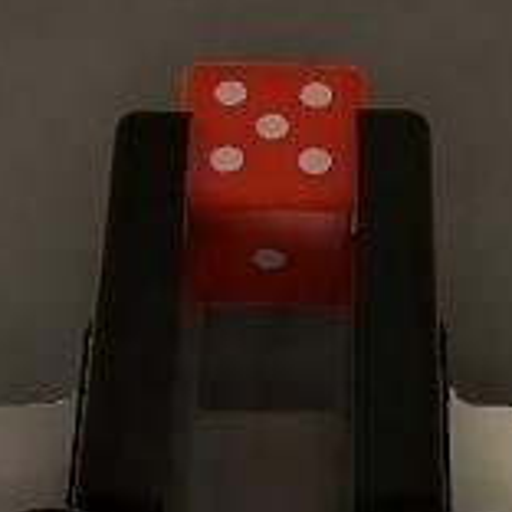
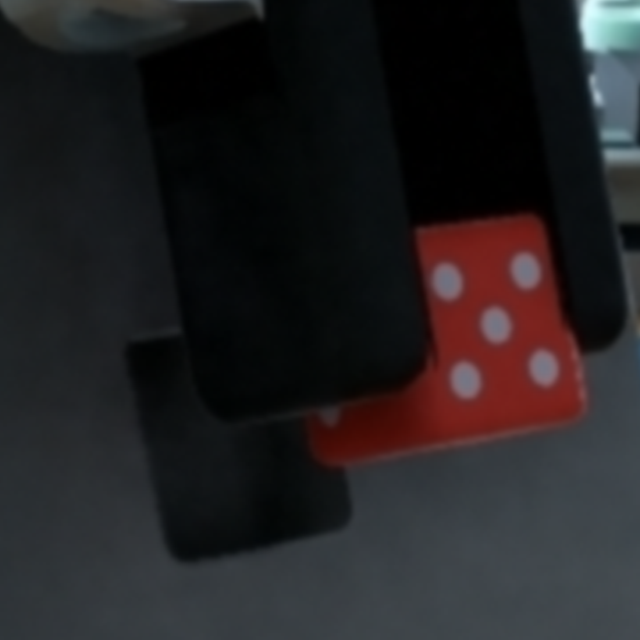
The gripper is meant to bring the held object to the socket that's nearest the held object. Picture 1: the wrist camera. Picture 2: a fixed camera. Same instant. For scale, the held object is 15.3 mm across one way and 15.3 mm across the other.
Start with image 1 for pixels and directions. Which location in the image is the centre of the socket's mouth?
(274, 327)
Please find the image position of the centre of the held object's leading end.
(271, 239)
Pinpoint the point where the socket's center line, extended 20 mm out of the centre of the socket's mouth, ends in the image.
(268, 201)
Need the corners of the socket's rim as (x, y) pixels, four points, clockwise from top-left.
(185, 252), (365, 250), (369, 409), (176, 410)
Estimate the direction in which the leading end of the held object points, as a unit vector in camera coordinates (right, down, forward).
[-0.01, 0.67, 0.74]
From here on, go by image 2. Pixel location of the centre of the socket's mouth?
(241, 433)
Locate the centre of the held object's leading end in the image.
(372, 355)
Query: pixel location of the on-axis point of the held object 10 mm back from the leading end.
(452, 335)
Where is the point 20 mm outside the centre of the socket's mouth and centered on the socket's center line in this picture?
(395, 395)
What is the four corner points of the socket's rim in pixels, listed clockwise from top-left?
(120, 335), (310, 305), (356, 527), (169, 567)
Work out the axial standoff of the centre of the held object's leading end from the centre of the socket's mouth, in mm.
19
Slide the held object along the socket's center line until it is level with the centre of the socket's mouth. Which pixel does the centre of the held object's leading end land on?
(229, 393)
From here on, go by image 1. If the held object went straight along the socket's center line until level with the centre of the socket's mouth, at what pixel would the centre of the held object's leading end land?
(276, 356)
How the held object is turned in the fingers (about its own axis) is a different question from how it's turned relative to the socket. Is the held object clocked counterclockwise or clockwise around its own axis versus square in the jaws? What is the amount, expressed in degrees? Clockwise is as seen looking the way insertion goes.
0 degrees
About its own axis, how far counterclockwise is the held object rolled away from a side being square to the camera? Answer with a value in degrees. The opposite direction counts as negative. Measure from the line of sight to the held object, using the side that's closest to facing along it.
-2
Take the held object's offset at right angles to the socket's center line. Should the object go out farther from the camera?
Yes
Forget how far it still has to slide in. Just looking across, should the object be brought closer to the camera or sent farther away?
farther away
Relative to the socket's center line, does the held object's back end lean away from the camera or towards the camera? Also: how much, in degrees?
1 degree away
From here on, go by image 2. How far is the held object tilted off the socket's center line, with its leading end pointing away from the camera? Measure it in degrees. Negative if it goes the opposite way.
2
